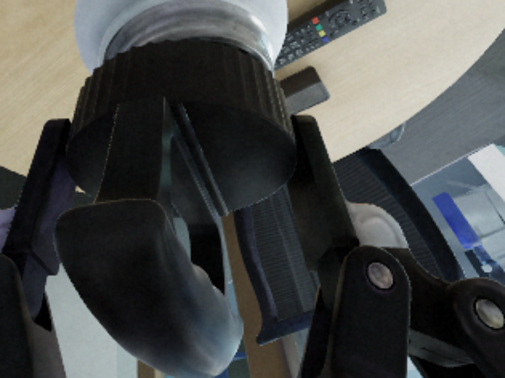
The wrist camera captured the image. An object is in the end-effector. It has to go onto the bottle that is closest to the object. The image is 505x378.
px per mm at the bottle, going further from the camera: 1.8
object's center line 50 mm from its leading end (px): (183, 285)
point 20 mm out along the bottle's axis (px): (203, 148)
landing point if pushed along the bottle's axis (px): (179, 102)
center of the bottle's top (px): (194, 100)
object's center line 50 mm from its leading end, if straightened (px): (204, 282)
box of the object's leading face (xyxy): [78, 37, 284, 165]
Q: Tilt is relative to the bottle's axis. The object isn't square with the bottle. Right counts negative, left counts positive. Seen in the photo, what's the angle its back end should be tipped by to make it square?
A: -6°
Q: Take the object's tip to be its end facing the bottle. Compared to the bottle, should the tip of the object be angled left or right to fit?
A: Left.
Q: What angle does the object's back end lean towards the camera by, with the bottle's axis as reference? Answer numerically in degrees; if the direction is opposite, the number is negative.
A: -1
